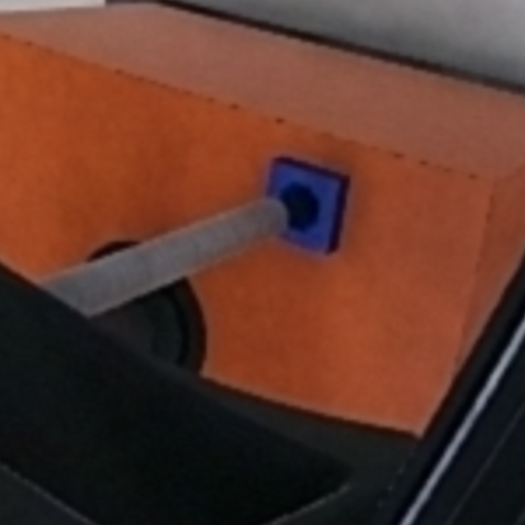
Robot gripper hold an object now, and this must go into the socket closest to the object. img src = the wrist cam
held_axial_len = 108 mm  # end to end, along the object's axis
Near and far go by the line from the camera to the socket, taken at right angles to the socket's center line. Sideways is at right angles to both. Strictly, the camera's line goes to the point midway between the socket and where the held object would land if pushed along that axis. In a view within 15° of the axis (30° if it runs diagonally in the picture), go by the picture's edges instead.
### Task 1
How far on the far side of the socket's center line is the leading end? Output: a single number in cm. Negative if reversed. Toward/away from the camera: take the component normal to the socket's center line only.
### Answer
-0.19

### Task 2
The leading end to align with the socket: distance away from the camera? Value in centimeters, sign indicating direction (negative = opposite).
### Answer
0.19

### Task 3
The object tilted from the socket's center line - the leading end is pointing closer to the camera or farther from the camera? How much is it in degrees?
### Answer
Farther, 1°

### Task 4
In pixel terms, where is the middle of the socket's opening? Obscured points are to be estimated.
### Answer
(298, 207)

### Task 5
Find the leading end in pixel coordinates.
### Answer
(279, 213)

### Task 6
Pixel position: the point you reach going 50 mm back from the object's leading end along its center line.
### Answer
(123, 276)

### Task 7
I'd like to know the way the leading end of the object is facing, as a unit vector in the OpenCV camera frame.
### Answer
[0.49, -0.07, 0.87]

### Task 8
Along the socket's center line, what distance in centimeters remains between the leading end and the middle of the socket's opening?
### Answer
1.05 cm

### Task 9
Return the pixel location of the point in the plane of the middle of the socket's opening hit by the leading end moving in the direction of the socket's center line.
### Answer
(305, 203)
